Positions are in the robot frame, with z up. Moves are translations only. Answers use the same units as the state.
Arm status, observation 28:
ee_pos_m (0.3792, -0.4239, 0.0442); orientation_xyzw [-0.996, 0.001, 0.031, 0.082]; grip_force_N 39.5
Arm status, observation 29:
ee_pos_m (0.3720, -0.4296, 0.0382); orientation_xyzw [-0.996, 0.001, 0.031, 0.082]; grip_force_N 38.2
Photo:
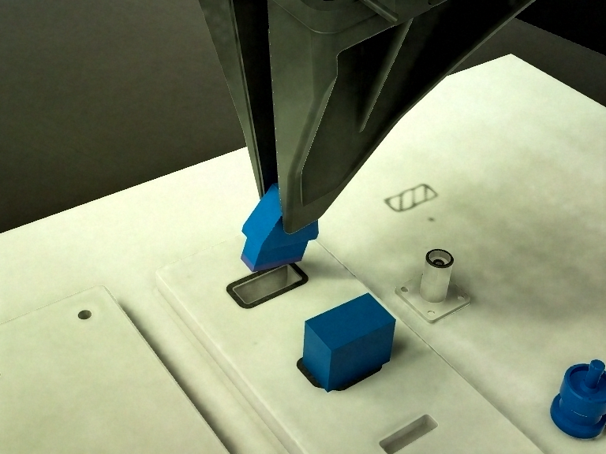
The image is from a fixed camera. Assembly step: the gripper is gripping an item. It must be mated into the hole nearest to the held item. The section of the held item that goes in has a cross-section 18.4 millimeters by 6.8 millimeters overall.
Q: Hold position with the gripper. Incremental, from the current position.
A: (0.0000, 0.0000, 0.0000)
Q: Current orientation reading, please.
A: [-0.996, 0.001, 0.031, 0.082]
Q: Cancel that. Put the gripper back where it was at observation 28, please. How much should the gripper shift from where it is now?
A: (0.0072, 0.0057, 0.0060)
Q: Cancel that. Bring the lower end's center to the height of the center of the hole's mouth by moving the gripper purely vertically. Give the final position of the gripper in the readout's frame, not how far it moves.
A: (0.3720, -0.4296, 0.0318)
